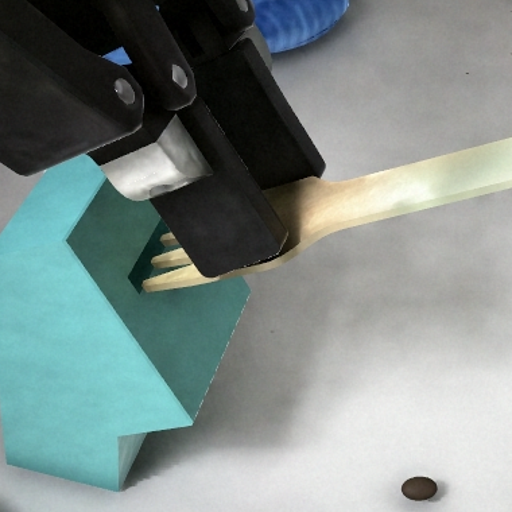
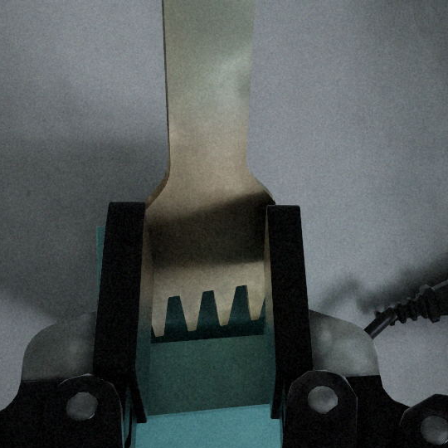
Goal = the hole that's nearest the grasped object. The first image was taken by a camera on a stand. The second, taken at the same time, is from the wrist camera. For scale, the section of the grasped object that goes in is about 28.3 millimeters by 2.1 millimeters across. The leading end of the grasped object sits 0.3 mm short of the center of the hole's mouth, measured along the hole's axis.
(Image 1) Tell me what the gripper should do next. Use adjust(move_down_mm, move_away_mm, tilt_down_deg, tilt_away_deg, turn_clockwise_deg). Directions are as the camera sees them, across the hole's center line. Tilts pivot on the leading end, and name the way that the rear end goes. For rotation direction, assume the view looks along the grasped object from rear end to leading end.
adjust(-2.1, 0.7, 2, 1, 7)

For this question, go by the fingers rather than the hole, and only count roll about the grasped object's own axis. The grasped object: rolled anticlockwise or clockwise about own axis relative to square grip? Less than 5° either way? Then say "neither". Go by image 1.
Anticlockwise

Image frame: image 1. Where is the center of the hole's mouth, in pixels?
(157, 243)

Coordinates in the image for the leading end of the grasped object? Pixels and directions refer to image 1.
(158, 252)

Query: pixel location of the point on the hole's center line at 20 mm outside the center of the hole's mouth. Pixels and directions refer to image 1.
(226, 228)

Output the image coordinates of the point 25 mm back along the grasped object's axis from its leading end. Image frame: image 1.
(244, 230)

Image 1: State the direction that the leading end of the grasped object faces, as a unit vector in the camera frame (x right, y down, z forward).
[-0.90, 0.21, 0.39]

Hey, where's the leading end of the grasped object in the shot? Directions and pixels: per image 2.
(207, 324)

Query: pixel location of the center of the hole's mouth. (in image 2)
(200, 330)

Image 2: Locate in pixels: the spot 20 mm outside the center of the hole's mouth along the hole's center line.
(199, 273)

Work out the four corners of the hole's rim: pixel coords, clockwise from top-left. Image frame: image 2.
(130, 326), (264, 316), (268, 334), (131, 345)

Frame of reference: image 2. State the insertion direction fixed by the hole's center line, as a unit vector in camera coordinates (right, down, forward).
[-0.14, 0.63, 0.77]

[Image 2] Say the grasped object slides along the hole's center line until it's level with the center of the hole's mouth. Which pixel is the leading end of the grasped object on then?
(207, 325)

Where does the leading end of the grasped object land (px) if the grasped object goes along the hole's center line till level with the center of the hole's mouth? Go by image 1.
(157, 252)
